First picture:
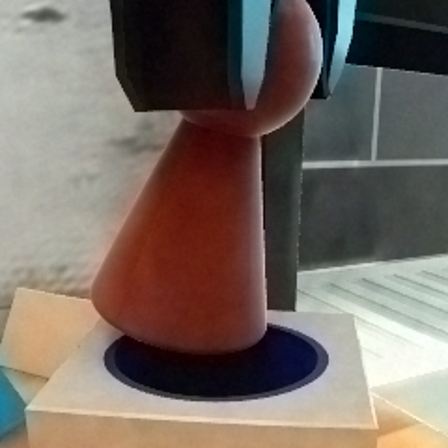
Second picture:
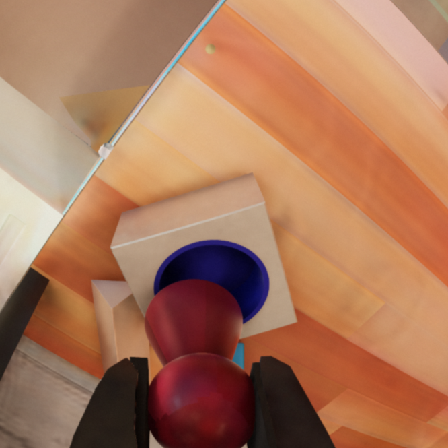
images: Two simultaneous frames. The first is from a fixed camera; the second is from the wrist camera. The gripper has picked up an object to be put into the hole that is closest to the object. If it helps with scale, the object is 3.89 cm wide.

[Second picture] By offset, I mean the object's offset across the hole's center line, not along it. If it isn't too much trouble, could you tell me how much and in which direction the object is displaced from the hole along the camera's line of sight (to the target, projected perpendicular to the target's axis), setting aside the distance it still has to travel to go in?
12.2 mm away from the camera
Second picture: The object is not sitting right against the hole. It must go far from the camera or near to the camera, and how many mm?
Near to the camera, by 12.2 mm.
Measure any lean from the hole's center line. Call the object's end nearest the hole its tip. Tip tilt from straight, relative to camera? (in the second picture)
14° away from the camera.
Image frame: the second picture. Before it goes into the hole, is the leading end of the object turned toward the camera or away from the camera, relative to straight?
away
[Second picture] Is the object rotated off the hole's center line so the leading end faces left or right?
Left
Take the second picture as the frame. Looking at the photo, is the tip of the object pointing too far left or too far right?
It's pointing too far left.
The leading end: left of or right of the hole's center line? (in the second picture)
Left
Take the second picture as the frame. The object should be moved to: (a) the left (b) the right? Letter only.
b
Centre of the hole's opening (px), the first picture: (216, 354)
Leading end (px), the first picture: (177, 310)
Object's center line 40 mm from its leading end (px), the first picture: (221, 131)
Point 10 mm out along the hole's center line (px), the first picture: (216, 306)
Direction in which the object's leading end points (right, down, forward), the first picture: [-0.29, 0.90, 0.33]
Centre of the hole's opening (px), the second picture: (211, 289)
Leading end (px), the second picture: (193, 322)
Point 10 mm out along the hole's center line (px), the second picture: (213, 305)
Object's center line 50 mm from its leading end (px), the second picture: (199, 395)
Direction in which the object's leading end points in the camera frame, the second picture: [-0.04, -0.05, 1.00]
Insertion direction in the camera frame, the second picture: [-0.02, -0.30, 0.95]
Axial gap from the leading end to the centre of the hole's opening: 5.3 mm
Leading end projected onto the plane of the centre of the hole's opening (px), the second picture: (193, 314)
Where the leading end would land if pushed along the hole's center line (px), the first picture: (178, 333)
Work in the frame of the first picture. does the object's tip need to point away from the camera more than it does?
no
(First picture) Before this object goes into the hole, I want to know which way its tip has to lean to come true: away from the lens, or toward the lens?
Toward the lens
